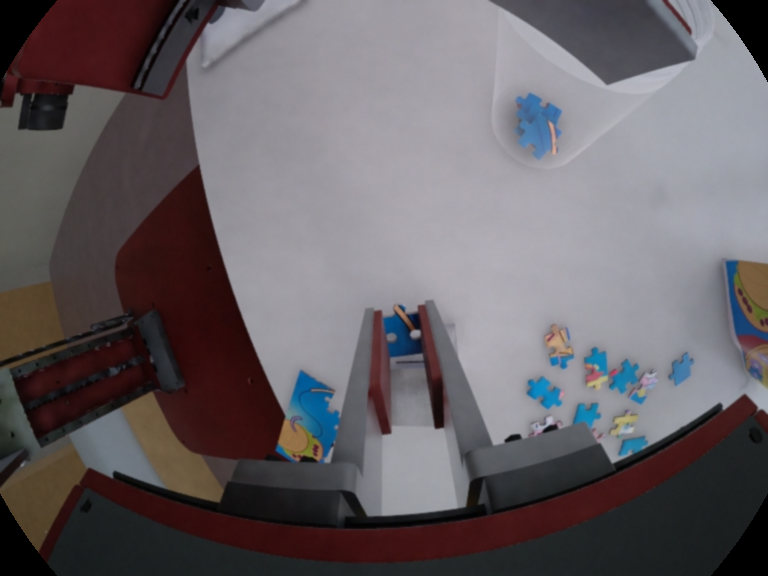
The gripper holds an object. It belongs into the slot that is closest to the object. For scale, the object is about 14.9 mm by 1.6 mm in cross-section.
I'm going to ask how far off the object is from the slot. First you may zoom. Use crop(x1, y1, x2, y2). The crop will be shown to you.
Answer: crop(320, 280, 430, 390)
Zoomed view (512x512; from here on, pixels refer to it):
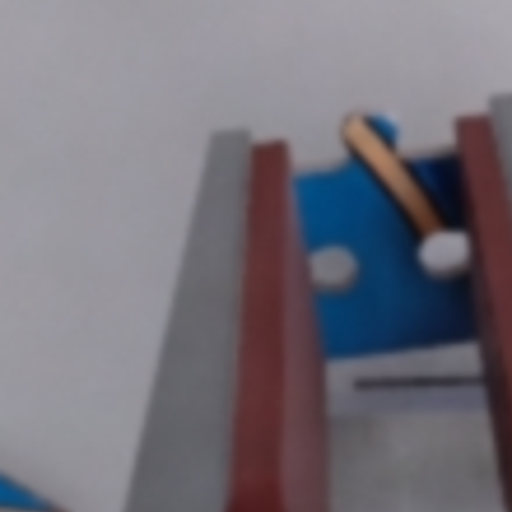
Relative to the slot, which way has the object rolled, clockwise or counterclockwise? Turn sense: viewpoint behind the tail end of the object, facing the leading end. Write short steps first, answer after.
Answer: Across its leading end, its midline runs from [319, 357] to [484, 336]
Matched to the slot, that would run from [321, 343] to [484, 350]
So it's rolled about 15° counterclockwise
=> Counterclockwise
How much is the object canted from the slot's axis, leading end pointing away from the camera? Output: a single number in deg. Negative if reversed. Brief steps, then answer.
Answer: If it were straight, the object would be seen about 69° from end-on
It's seen about 49° from end-on
Its tail end leans 69 - 49 = 20° towards the camera, so its leading end points away from the camera
=> 20
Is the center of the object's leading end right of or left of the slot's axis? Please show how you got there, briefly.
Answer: Leading end at [401, 347], slot at [432, 381]
Gap along the axis ≈ 3.8 mm
Pushed straight in, it lands at [407, 385]
Its miss has a component of 25.3 px left
Scale that way ≈ 11.11 px/mm
Offset = 25.3 / 11.11 = 2.3 mm
=> Left
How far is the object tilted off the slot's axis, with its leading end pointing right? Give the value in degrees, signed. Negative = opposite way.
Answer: 0
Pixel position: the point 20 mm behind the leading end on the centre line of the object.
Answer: [374, 162]
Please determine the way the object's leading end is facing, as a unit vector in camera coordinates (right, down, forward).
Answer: [0.15, 0.88, 0.46]
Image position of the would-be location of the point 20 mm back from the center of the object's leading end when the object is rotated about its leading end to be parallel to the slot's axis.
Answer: [370, 131]
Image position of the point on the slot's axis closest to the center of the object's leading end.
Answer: [426, 343]
